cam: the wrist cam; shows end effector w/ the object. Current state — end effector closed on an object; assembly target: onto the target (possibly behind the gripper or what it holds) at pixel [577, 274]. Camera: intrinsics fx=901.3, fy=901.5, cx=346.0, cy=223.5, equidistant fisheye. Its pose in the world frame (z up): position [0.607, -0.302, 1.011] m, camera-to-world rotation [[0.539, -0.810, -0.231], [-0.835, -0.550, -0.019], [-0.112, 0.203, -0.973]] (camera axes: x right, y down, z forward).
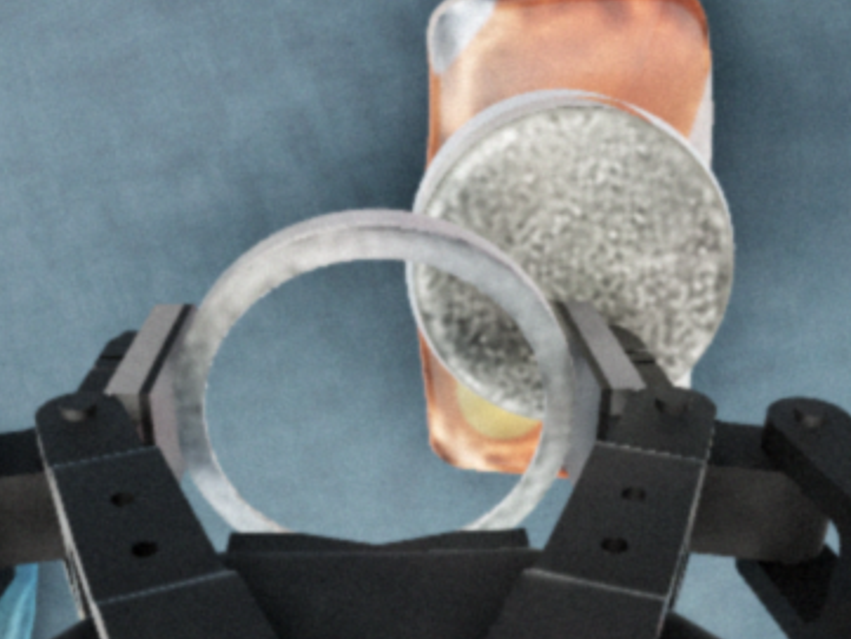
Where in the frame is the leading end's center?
(374, 397)
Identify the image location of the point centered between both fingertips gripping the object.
(373, 357)
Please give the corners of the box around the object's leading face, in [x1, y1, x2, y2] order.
[180, 208, 566, 551]
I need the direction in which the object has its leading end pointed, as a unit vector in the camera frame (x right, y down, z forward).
[0.02, -0.29, 0.96]
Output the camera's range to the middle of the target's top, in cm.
15.3 cm
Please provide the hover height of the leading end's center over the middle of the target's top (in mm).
13.6
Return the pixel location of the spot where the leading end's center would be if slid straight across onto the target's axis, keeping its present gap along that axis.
(589, 297)
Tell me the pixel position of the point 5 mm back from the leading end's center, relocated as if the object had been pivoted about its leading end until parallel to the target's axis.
(371, 409)
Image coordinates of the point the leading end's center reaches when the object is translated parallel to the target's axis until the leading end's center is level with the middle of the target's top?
(380, 367)
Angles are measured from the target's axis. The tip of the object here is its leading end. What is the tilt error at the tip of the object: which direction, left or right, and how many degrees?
Left, 5°
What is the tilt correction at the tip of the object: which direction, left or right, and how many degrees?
Right, 5°
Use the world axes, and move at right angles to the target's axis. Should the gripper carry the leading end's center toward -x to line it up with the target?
No
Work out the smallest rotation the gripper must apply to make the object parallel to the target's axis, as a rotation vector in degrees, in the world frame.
[-7, 1, 0]
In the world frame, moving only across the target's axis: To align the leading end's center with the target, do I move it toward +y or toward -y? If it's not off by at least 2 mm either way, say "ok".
-y
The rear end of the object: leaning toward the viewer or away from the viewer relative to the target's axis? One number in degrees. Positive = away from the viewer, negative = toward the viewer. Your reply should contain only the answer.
+6
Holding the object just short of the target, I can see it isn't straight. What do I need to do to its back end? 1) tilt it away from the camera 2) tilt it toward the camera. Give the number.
2
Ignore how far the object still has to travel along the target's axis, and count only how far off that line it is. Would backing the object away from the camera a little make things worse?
Yes
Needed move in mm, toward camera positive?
13.1 mm
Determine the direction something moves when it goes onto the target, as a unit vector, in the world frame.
[0.00, 0.00, -1.00]
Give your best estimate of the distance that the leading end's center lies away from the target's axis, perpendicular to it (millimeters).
37.4
